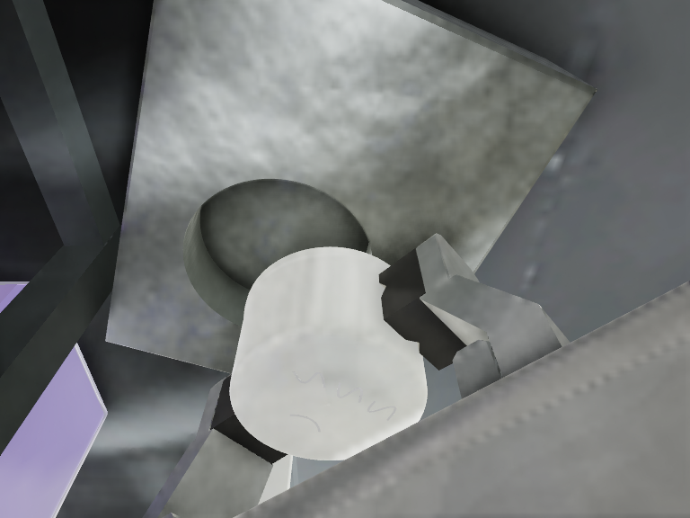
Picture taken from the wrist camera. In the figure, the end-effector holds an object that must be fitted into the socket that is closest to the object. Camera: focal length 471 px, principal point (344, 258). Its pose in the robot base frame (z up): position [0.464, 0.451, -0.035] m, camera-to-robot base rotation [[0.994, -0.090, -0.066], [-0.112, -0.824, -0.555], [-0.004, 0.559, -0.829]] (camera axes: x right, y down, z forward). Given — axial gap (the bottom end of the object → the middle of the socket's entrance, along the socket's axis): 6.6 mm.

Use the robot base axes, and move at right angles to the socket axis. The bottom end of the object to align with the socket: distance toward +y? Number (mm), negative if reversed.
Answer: 11.8

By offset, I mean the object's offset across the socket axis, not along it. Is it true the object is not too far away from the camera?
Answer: No

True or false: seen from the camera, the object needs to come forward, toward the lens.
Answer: True

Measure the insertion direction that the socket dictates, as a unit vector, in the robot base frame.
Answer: [0.00, 0.00, -1.00]

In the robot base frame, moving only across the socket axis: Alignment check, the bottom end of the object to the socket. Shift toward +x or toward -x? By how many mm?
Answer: -x, 11.4 mm

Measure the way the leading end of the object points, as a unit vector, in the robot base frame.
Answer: [-0.01, 0.00, -1.00]

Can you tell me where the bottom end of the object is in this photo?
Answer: (331, 317)

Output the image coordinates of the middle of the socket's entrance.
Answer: (278, 265)

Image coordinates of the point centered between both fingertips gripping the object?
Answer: (336, 328)

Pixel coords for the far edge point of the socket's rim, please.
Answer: (273, 334)

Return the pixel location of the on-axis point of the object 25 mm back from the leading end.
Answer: (328, 402)

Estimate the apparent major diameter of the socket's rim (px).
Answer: 191 px

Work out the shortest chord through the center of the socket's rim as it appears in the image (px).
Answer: 154 px

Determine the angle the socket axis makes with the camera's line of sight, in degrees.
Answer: 36°

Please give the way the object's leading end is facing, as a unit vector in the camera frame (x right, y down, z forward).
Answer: [0.00, -0.56, 0.83]

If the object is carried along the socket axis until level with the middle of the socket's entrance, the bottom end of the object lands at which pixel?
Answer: (332, 300)

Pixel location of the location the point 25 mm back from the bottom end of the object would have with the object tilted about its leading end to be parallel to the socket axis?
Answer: (327, 402)
